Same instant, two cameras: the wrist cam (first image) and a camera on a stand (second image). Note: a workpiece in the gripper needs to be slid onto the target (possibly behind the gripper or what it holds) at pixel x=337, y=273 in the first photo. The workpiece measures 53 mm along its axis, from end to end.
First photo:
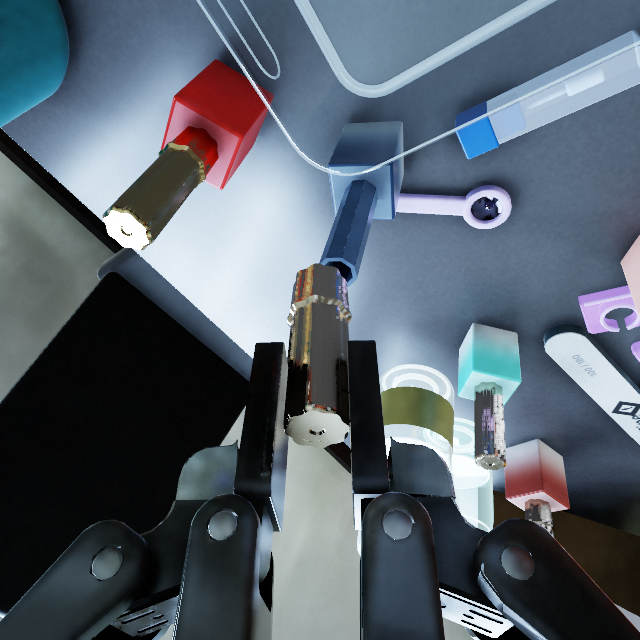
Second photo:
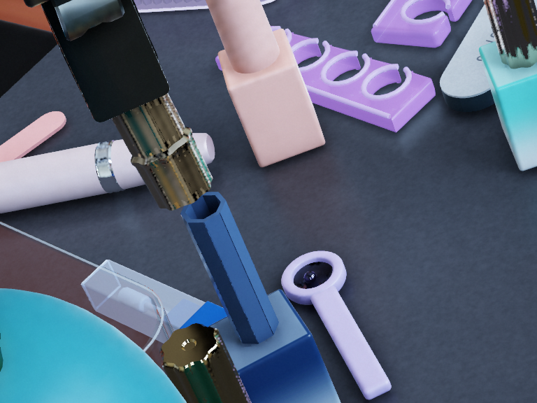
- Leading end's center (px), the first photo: [319, 285]
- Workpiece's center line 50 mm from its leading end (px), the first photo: [317, 418]
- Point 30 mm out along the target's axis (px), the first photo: [316, 340]
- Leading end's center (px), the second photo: [185, 192]
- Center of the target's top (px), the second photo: [203, 207]
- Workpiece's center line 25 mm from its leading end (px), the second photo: [146, 117]
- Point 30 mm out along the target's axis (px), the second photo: [166, 126]
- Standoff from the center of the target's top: 9.7 mm
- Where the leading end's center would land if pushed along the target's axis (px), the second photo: [197, 218]
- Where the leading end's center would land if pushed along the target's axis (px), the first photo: [326, 265]
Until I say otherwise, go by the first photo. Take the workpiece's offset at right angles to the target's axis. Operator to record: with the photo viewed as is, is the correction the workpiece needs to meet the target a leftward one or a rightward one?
Rightward
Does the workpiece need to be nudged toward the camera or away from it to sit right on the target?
Away from it
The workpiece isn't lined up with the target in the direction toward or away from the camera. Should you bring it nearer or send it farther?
Farther
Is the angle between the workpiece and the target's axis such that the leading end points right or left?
Left
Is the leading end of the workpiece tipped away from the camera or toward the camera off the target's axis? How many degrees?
Away, 6.7°
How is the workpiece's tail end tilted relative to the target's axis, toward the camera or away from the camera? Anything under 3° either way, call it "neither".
Toward
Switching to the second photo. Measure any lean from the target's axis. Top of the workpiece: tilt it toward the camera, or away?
Toward
